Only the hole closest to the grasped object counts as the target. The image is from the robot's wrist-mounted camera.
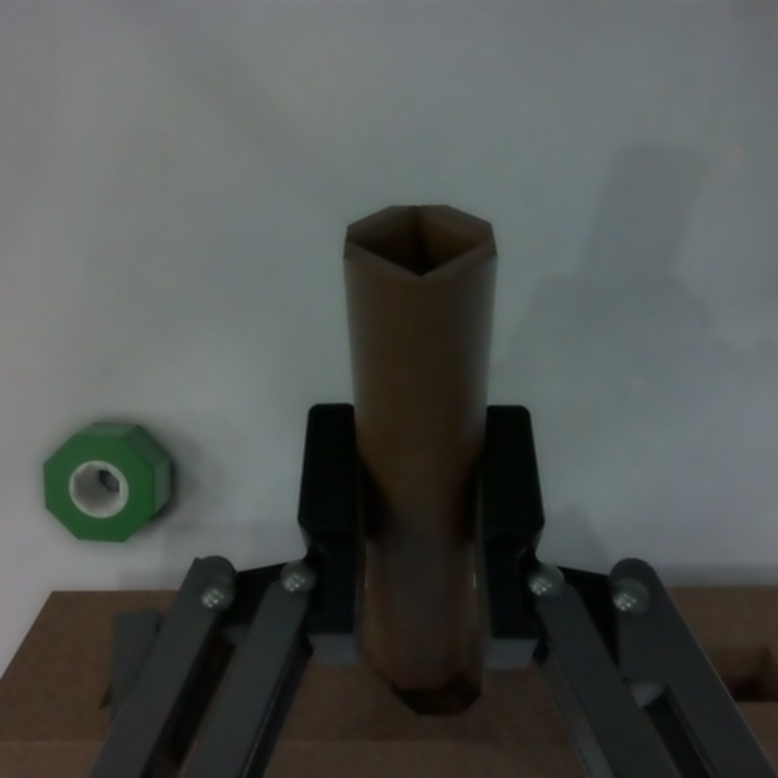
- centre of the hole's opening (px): (437, 674)
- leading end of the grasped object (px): (420, 646)
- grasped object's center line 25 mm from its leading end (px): (420, 562)
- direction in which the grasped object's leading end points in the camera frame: [0.03, 0.77, 0.64]
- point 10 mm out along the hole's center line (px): (437, 636)
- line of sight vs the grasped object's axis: 31°
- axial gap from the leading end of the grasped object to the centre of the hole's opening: 5.4 mm
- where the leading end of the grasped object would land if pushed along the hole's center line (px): (420, 666)
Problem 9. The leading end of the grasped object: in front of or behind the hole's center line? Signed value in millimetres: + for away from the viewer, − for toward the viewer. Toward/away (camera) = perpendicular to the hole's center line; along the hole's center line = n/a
1.8
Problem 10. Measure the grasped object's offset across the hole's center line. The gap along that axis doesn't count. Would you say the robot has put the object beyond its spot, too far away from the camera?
Yes
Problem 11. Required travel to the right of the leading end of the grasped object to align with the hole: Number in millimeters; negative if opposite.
3.2
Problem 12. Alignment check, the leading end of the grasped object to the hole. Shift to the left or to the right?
right
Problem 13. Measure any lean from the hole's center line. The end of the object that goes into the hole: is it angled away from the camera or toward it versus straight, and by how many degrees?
Away from the camera, 11°
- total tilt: 11°
